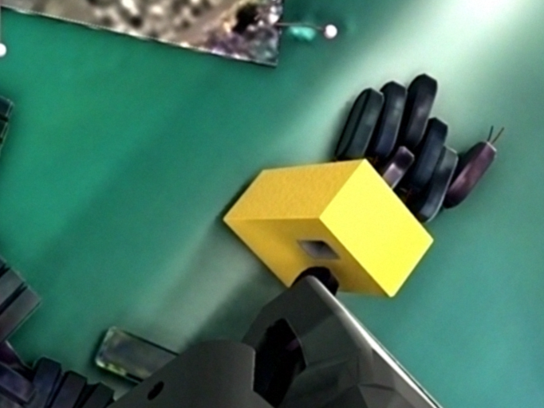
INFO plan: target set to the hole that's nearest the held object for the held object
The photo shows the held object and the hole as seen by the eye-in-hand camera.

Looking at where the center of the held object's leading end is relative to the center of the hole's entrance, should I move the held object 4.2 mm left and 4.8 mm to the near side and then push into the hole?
No. Tilt the held object's rear end 3° left and 2° to the far side, pivoting on its leading end. Roll it 7° counterclockwise, as seen from its rear end. Then make that move, and guide it straight in.

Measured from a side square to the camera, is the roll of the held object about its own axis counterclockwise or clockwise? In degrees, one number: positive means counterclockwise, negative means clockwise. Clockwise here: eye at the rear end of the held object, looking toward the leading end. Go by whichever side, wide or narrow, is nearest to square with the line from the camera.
-36

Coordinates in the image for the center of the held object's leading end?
(326, 270)

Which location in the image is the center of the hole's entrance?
(318, 249)

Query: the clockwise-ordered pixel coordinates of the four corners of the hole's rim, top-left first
(296, 240), (324, 240), (341, 259), (312, 257)

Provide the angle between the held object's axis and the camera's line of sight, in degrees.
68°

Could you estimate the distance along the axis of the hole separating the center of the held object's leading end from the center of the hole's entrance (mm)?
1.1 mm

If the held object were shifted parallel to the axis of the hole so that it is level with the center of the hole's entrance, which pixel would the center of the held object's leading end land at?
(328, 267)

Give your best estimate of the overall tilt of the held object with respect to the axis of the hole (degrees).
4°
